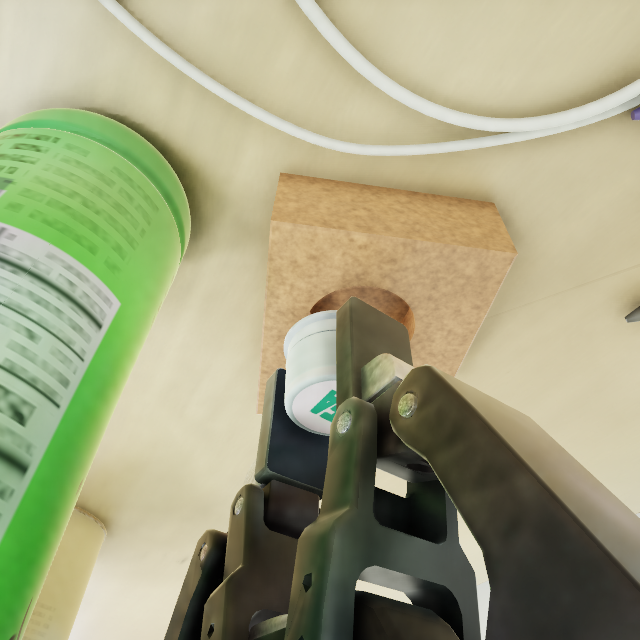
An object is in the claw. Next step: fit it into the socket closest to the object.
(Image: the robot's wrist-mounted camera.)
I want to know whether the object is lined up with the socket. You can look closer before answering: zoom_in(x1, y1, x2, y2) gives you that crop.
zoom_in(230, 210, 550, 530)
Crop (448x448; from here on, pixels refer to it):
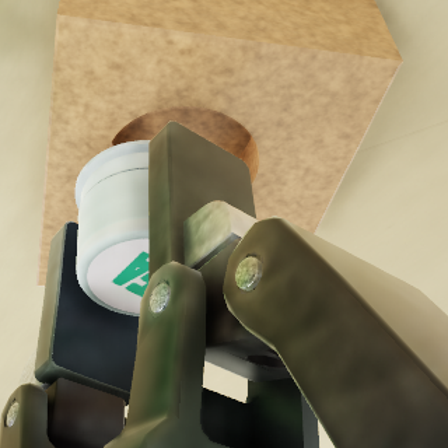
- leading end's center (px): [147, 193]
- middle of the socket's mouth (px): [182, 165]
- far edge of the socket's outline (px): [181, 216]
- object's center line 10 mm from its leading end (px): [148, 226]
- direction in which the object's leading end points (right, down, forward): [0.01, -0.69, 0.73]
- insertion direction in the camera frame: [0.03, -0.68, 0.73]
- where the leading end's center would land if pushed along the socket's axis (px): [148, 145]
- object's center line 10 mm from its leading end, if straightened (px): [147, 226]
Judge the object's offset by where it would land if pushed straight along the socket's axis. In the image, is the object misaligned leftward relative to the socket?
Yes
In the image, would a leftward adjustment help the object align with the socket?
No
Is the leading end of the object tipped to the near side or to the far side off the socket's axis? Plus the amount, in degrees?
0 degrees
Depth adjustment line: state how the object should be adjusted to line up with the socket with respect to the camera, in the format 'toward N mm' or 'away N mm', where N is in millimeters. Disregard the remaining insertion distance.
away 7.0 mm
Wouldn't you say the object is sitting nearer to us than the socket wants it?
Yes
